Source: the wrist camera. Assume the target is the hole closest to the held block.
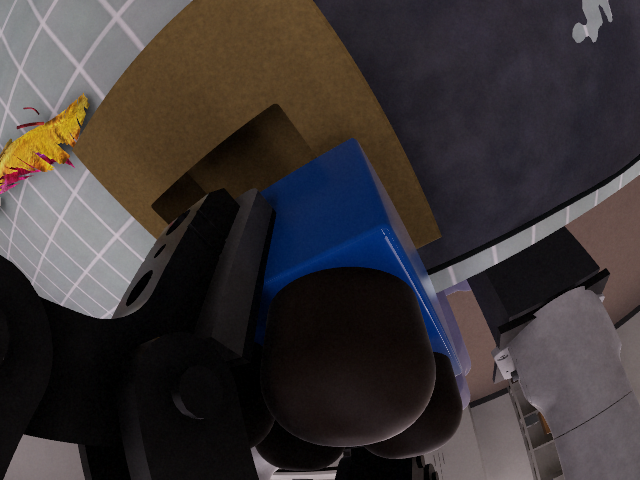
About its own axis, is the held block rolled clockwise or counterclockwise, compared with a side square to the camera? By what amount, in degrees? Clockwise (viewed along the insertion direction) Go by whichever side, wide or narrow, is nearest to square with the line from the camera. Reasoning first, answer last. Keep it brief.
Across its leading end, its midline runs from (246, 296) to (403, 222)
Square to the camera, that would run from (225, 263) to (407, 263)
So it's rolled about 32° counterclockwise
=> 32 deg counterclockwise

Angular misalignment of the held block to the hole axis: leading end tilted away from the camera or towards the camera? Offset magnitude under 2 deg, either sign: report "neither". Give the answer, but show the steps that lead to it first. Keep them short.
Leading end at (316, 264)
50 mm back along its center line: (316, 419)
If it were straight, that would be at (319, 419)
The difference has a component of 0.6 px towards the camera
At about 1.33 px/mm, that's 0.6 / 1.33 = 0.5 mm
Its back end leans asin(0.5 / 50) = 1° that way, so its leading end points away from the camera
=> neither

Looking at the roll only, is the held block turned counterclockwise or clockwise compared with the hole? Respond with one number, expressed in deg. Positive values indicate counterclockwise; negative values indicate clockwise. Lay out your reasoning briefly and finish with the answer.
Across its leading end, its midline runs from (246, 296) to (403, 222)
Matched to the hole, that would run from (247, 296) to (402, 222)
So it's rolled about 0°
=> 0

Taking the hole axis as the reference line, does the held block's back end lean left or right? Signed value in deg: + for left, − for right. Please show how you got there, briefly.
Leading end at (316, 264)
50 mm back along its center line: (316, 419)
If it were straight, that would be at (319, 419)
The difference has a component of 2.5 px left
At about 4.56 px/mm, that's 2.5 / 4.56 = 0.5 mm
Its back end leans asin(0.5 / 50) = 1° that way, so its leading end points right
=> 1

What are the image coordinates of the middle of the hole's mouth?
(259, 223)

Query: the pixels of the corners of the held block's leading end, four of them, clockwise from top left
(186, 241), (354, 135), (431, 281), (294, 335)

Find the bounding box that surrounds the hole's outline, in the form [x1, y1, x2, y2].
[149, 101, 374, 299]

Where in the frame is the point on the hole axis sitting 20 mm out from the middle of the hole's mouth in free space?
(250, 259)

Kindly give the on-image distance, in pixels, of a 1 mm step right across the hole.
2.7

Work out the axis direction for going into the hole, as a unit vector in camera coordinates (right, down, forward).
[-0.02, -0.62, 0.78]

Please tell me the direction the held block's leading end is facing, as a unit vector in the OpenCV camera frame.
[-0.01, -0.62, 0.79]

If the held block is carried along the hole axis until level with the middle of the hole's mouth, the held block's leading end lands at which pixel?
(315, 230)

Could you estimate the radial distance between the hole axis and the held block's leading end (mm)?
21.4
